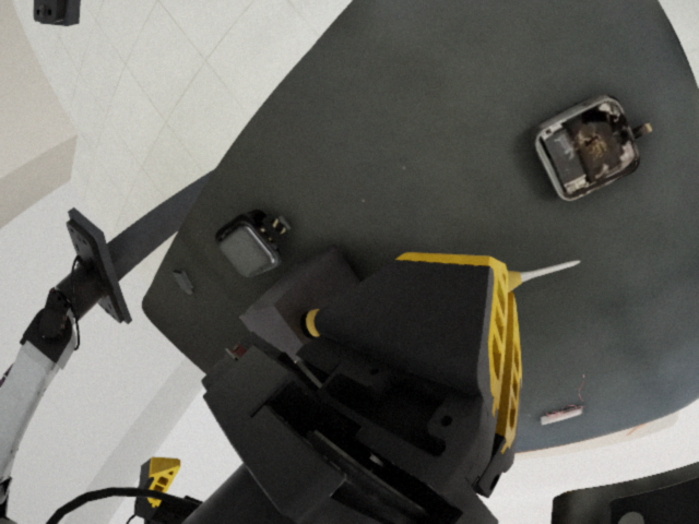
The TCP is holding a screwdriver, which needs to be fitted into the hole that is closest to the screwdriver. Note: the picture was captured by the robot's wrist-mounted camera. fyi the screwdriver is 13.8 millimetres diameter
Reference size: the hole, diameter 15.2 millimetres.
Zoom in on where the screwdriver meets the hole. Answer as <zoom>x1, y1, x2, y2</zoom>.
<zoom>250, 290, 360, 400</zoom>
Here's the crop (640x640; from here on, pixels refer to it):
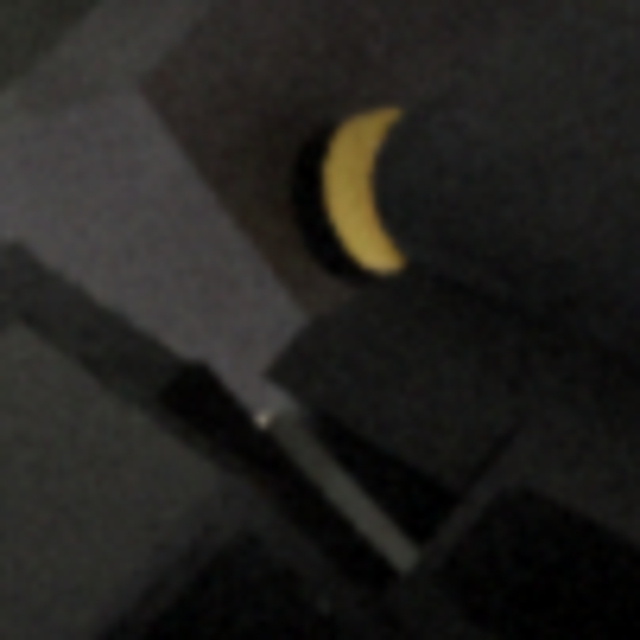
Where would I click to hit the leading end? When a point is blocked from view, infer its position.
(367, 194)
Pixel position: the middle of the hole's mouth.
(355, 203)
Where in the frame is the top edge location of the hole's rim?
(334, 121)
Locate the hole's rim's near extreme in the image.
(294, 219)
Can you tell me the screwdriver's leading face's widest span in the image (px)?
157 px
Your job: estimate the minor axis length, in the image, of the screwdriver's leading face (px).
96 px
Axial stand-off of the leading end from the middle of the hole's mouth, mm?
4.7 mm
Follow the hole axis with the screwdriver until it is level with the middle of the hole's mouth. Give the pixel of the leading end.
(333, 203)
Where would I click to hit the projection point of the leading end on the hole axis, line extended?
(390, 194)
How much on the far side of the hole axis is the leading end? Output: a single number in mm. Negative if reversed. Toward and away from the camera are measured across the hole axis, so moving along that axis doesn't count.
-2.7
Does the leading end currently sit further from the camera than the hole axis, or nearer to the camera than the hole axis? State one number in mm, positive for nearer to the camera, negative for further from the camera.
2.7
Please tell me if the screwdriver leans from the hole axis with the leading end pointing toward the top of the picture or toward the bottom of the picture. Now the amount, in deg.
Up, 3°
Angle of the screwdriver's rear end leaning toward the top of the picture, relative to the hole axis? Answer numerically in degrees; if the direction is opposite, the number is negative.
-3
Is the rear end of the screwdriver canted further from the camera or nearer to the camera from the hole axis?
Further
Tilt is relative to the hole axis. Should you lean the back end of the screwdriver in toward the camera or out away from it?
toward
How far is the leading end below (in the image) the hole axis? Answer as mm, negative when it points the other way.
-0.5
